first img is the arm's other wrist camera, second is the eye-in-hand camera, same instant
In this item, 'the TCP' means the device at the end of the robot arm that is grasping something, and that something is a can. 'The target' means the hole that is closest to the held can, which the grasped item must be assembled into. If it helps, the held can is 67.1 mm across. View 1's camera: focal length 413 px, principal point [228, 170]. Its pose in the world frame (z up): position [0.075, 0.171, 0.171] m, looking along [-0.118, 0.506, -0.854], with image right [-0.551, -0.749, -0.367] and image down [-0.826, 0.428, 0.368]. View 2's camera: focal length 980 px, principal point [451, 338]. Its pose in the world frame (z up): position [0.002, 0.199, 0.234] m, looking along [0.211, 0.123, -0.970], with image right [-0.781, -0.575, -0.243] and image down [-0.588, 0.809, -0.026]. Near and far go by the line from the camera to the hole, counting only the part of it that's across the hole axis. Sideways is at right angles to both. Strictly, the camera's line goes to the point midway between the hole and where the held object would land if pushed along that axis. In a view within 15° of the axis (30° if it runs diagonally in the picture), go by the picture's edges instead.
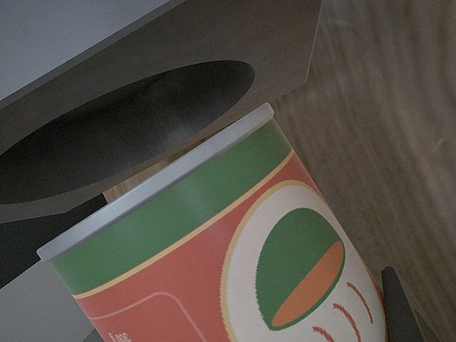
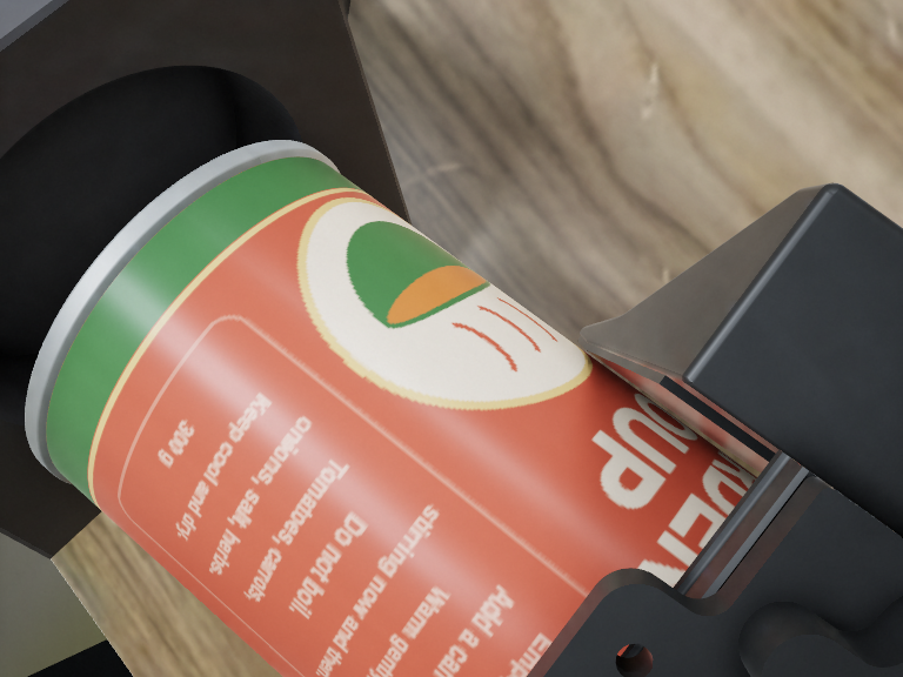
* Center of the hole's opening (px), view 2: [145, 260]
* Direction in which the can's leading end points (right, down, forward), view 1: [-0.54, -0.84, -0.08]
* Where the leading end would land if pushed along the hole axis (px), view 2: [166, 284]
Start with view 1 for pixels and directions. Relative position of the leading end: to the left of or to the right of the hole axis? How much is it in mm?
Right, 2 mm
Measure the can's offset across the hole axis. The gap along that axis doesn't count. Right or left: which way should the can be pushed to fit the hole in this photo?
It should be pushed to the left.
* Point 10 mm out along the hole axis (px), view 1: [148, 176]
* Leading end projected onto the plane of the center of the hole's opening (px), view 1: [141, 142]
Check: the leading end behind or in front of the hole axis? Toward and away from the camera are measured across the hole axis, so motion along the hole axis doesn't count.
Behind
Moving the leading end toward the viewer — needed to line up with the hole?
Yes
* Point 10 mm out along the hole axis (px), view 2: [182, 294]
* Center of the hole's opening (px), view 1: [129, 139]
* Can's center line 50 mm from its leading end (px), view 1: [260, 328]
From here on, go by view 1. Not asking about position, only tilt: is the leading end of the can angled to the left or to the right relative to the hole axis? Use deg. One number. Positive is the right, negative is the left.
-7
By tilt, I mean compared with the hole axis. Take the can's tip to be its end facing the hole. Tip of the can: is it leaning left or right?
Left.
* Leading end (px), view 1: [157, 172]
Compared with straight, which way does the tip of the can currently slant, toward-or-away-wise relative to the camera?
Toward the camera
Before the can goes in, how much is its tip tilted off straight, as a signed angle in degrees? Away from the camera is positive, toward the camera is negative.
-8°
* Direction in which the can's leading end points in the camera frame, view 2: [-0.77, -0.58, 0.25]
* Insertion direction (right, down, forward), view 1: [-0.46, -0.89, 0.07]
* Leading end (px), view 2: [197, 314]
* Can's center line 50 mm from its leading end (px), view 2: [429, 502]
